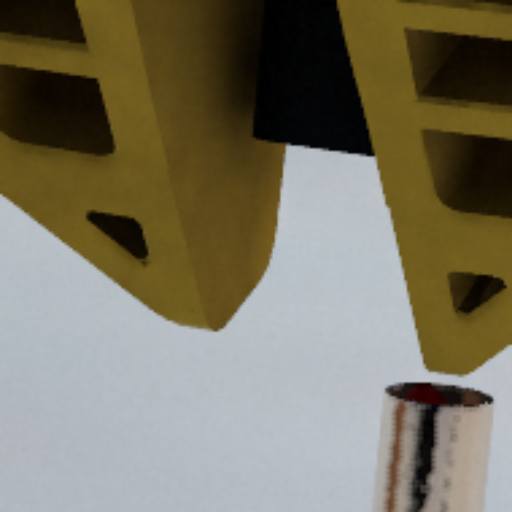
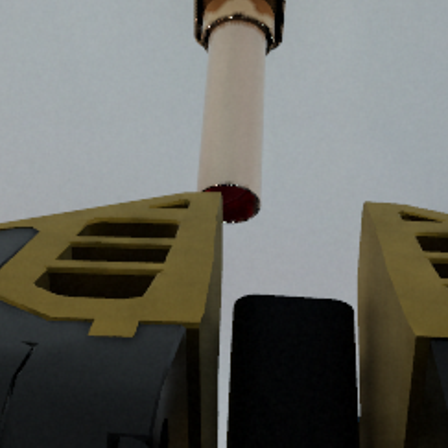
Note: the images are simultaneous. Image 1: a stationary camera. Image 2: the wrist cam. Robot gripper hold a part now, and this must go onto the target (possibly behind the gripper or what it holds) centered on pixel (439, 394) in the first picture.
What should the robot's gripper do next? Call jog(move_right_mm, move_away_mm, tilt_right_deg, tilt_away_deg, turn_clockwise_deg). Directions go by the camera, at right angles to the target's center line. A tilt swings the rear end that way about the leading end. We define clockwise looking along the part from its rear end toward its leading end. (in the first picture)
jog(8.6, -2.1, 0, 0, 0)
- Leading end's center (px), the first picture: (359,141)
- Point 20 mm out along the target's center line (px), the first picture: (463,154)
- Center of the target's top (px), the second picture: (228,204)
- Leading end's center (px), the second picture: (291,329)
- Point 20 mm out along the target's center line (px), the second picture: (221,328)
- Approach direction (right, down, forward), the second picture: [0.10, -0.73, 0.67]
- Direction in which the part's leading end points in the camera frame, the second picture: [0.10, -0.73, 0.67]
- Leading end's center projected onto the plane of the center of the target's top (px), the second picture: (291,204)
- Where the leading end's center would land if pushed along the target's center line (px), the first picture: (335,379)
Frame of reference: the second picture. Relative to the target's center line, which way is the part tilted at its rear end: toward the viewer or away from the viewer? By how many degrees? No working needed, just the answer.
0°
